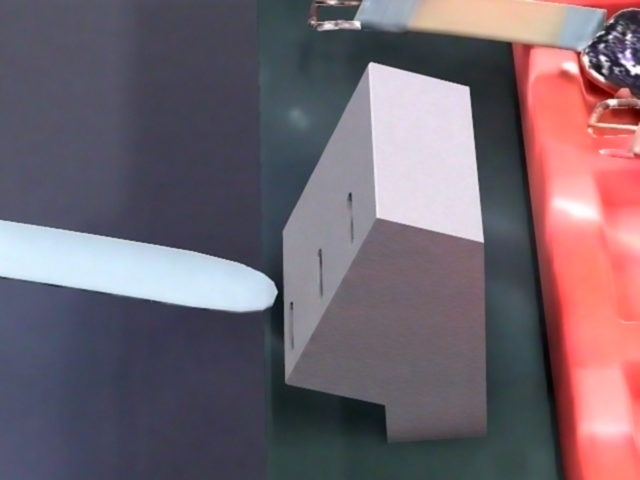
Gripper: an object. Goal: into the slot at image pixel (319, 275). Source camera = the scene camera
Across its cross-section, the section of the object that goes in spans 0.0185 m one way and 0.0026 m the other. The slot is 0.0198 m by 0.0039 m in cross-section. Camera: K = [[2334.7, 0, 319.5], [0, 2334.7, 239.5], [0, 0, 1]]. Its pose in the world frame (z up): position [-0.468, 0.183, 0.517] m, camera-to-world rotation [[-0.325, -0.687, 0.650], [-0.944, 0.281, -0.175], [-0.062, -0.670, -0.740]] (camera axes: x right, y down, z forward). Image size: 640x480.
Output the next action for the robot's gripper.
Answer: Swing the object's rear end 3.1 degrees toward the top of the picture and 2.8 degrees nearer to the camera, pivoting on its leading end. Move the object 7.8 mm toward the top of the picture and 7.3 mm further from the camera. Then guide it straight in.

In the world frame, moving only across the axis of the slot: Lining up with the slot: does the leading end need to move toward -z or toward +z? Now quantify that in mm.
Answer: 0.0 mm

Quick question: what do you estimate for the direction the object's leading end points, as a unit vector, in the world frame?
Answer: [-0.28, -0.90, -0.33]

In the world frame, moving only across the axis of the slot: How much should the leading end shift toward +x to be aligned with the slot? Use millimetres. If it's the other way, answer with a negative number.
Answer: 10.1

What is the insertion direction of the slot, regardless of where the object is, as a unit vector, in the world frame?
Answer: [-0.28, -0.87, -0.40]
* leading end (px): x=276, y=294
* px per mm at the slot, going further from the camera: 1.0
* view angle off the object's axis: 78.2 degrees
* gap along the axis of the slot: 13.0 mm
